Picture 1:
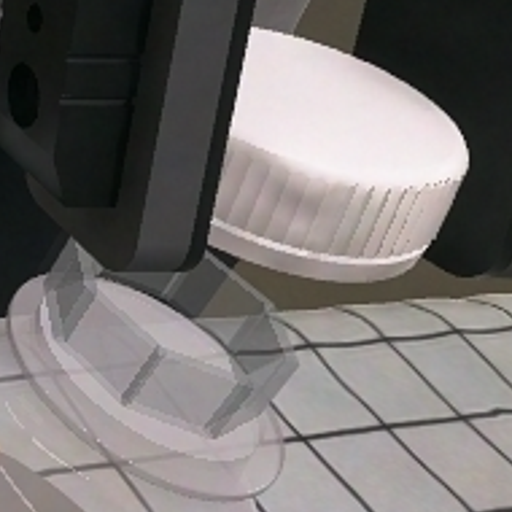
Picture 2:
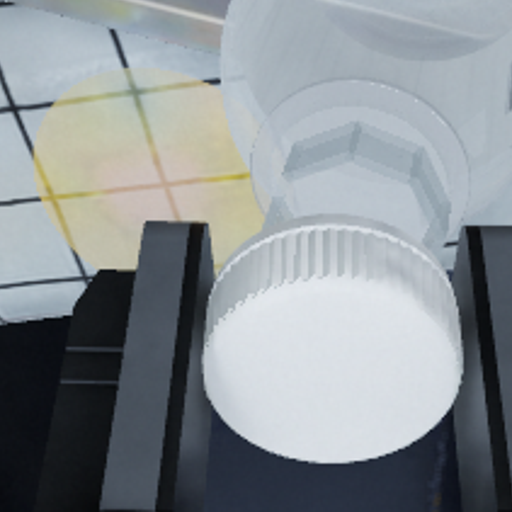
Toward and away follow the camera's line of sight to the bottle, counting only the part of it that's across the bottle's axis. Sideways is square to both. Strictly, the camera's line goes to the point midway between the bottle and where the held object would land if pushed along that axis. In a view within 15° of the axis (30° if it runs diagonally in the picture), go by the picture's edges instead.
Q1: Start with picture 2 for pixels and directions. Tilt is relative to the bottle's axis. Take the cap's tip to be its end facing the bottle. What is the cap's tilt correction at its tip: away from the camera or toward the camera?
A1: The tip needs 2.3° away from the camera.
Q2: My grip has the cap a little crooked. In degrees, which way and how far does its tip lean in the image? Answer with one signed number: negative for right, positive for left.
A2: 9.2°
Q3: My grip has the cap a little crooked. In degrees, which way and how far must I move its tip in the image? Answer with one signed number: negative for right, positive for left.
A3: -9.2°
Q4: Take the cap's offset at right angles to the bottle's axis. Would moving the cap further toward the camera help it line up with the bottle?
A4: Yes
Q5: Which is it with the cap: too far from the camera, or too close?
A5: Too far from the camera, 0.7 mm.
